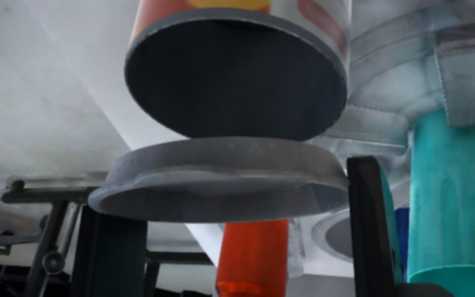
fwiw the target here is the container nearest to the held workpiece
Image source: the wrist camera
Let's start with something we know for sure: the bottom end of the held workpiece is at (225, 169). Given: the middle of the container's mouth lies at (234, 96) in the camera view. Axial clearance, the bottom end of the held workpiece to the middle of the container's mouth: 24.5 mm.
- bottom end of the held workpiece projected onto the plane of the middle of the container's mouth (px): (237, 90)
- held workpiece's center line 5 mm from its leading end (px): (226, 189)
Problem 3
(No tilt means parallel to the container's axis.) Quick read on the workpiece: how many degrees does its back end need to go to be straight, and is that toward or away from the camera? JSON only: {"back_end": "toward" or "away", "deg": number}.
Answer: {"back_end": "toward", "deg": 12}
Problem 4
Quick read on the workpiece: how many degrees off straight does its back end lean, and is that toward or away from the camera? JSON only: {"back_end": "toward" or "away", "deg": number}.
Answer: {"back_end": "away", "deg": 12}
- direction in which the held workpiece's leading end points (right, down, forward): [-0.03, -0.96, 0.28]
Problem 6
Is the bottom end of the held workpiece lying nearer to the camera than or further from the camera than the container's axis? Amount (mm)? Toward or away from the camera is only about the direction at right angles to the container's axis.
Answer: 3 mm nearer
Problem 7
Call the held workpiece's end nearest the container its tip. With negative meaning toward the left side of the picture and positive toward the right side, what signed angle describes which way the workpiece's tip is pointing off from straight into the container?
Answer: -10°
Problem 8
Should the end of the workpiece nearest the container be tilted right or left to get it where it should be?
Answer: right
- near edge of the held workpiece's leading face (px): (236, 135)
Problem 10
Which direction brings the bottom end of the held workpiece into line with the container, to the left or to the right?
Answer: left
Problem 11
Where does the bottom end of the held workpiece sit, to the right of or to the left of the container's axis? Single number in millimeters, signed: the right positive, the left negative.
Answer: 1
